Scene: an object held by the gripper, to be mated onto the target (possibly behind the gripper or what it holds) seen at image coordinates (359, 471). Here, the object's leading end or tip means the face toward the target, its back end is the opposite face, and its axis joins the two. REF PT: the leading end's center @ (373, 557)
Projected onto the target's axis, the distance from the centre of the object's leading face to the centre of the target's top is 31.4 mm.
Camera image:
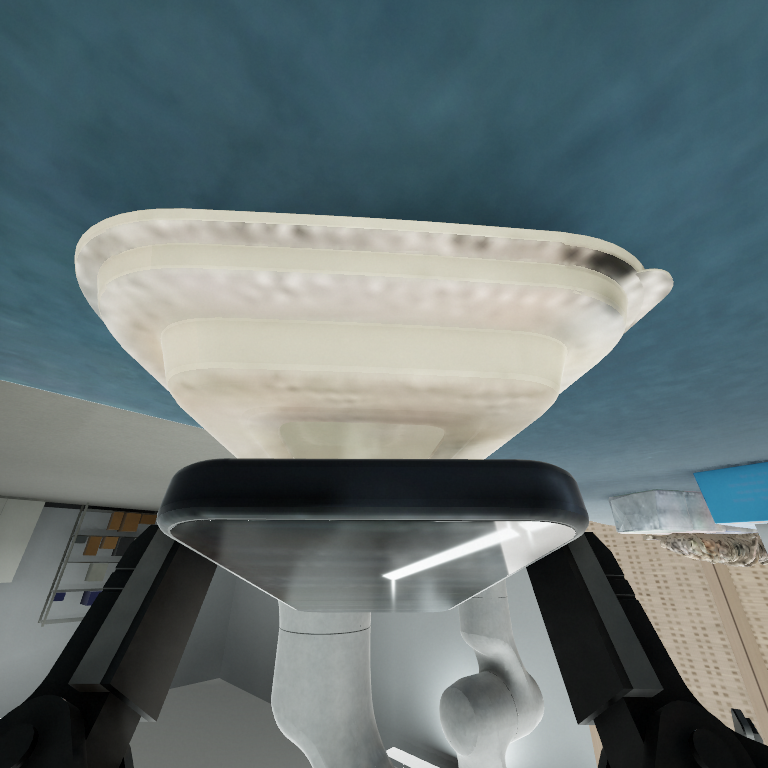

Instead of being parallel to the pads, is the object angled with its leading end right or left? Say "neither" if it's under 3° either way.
neither
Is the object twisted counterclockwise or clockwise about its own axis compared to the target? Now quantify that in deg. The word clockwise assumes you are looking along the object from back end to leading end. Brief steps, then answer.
Across its leading end, its midline runs from (262, 556) to (482, 558)
Matched to the target, that would run from (260, 555) to (481, 559)
So it's rolled about 3° counterclockwise
So: counterclockwise, 3°
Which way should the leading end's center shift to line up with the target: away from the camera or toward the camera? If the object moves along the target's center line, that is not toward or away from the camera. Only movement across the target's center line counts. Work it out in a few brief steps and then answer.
Leading end at (373, 557), target at (359, 471)
Gap along the axis ≈ 31.4 mm
Pushed straight on, it lands at (374, 474)
Its miss has a component of 2.2 px away from the camera
Scale that way ≈ 0.53 px/mm
Offset = 2.2 / 0.53 = 4.2 mm
So: toward
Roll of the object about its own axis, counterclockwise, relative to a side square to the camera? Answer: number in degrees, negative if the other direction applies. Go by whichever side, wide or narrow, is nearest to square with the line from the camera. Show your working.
Across its leading end, its midline runs from (262, 556) to (482, 558)
Square to the camera, that would run from (262, 556) to (482, 558)
So it's rolled about 0°
So: 0
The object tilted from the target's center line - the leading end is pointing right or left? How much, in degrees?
0°
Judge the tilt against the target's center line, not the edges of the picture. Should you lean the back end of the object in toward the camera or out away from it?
away
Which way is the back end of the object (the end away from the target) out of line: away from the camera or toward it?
Toward it
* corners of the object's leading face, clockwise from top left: (143, 450), (602, 456), (444, 590), (299, 590)
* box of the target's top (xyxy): [147, 383, 565, 500]
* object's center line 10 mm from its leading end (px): (372, 587)
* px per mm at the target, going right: 2.4
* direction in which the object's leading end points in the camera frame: [0.00, -0.79, 0.62]
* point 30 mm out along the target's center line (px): (356, 553)
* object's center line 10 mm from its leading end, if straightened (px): (372, 588)
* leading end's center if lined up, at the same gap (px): (356, 557)
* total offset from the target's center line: 7.5 mm
